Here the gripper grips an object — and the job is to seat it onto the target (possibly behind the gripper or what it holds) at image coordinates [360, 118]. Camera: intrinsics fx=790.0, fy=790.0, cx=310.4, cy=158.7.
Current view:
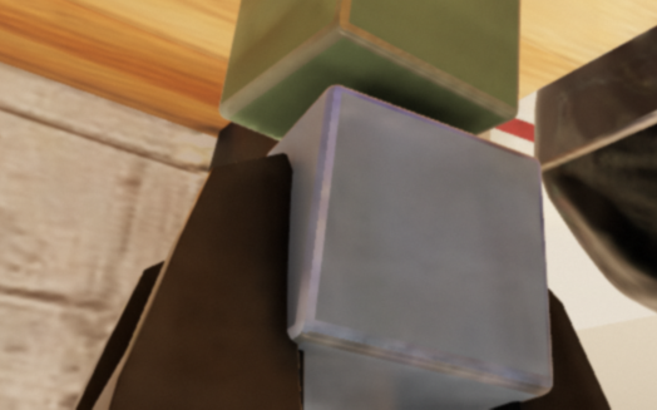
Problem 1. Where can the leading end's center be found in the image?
(377, 174)
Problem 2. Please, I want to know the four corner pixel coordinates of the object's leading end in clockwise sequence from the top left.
(332, 76), (544, 155), (410, 244), (229, 190)
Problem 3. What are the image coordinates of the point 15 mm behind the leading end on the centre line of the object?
(375, 282)
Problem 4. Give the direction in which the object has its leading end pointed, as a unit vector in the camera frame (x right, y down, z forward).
[0.06, -0.84, 0.53]
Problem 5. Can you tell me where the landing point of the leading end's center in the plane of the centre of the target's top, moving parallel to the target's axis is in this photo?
(382, 120)
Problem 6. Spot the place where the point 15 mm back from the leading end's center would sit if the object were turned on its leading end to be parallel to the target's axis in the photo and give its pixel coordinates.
(367, 287)
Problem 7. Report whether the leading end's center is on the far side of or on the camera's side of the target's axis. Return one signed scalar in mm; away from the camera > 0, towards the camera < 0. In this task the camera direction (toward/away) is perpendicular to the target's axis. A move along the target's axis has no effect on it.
0
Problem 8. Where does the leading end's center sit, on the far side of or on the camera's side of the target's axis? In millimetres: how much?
0 mm
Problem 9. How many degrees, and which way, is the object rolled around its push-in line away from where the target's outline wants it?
9° counterclockwise.
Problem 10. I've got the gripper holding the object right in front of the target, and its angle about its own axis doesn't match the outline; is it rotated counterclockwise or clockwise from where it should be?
It's rotated 9° counterclockwise from where it should be.
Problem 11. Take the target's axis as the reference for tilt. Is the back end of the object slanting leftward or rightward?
It slants rightward.
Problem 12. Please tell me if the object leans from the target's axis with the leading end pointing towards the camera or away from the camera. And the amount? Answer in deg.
7° away
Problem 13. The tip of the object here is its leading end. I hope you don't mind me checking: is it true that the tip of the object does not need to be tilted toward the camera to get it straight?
No
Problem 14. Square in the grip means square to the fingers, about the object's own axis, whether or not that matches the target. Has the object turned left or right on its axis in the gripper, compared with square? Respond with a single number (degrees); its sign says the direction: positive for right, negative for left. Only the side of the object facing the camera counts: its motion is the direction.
-1
